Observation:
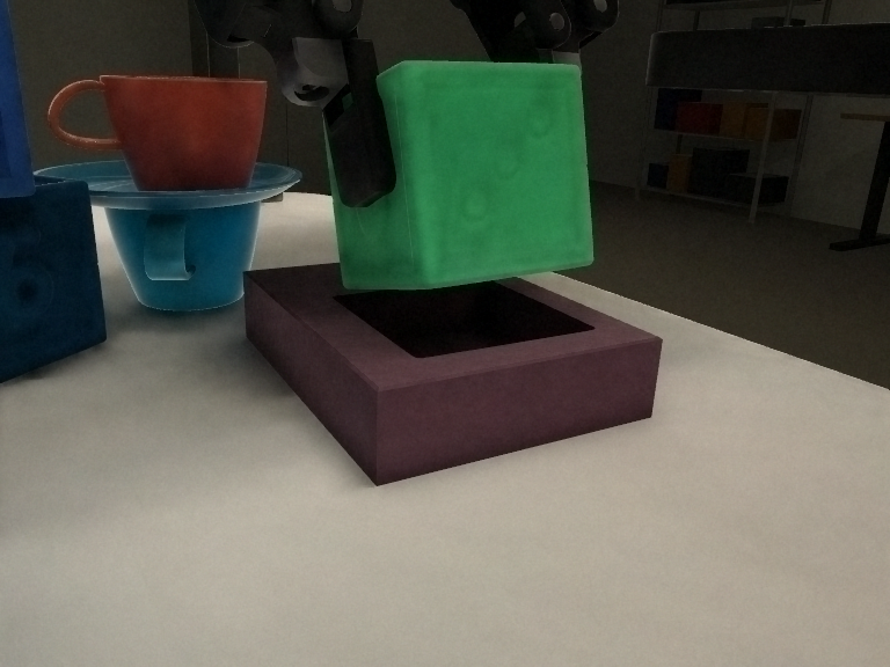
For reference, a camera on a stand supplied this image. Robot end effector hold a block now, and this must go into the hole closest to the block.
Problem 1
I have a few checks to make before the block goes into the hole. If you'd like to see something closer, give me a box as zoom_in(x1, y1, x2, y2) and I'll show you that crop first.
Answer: zoom_in(230, 0, 780, 550)
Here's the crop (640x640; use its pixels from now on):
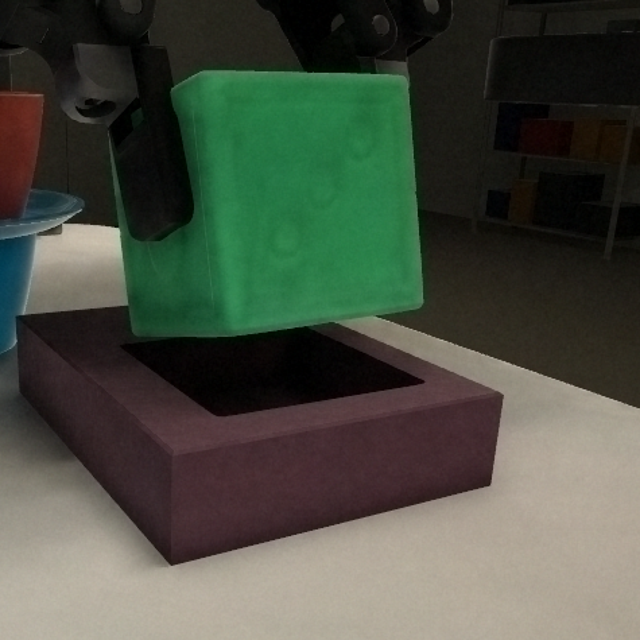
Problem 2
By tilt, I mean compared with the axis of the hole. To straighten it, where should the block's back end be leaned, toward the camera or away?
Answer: It should be leaned toward the camera.
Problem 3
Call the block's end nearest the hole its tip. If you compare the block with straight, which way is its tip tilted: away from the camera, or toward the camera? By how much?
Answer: Toward the camera, 12 degrees
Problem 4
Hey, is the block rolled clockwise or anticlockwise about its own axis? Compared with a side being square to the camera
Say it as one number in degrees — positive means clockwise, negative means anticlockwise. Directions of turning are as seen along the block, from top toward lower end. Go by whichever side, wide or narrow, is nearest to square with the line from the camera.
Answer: -31
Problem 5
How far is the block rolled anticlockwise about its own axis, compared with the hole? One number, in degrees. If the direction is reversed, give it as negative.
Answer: 1
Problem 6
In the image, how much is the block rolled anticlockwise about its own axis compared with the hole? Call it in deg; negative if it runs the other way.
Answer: 1
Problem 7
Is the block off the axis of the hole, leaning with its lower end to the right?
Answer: yes
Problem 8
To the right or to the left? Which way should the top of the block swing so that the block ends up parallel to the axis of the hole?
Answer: right
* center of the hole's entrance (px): (266, 362)
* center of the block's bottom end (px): (271, 323)
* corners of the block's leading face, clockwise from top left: (130, 337), (302, 313), (427, 308), (227, 338)
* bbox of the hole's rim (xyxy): [116, 323, 430, 418]
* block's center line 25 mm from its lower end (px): (260, 221)
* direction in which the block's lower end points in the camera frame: [0.11, 0.99, 0.13]
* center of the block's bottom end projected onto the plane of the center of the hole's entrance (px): (269, 363)
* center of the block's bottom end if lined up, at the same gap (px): (268, 323)
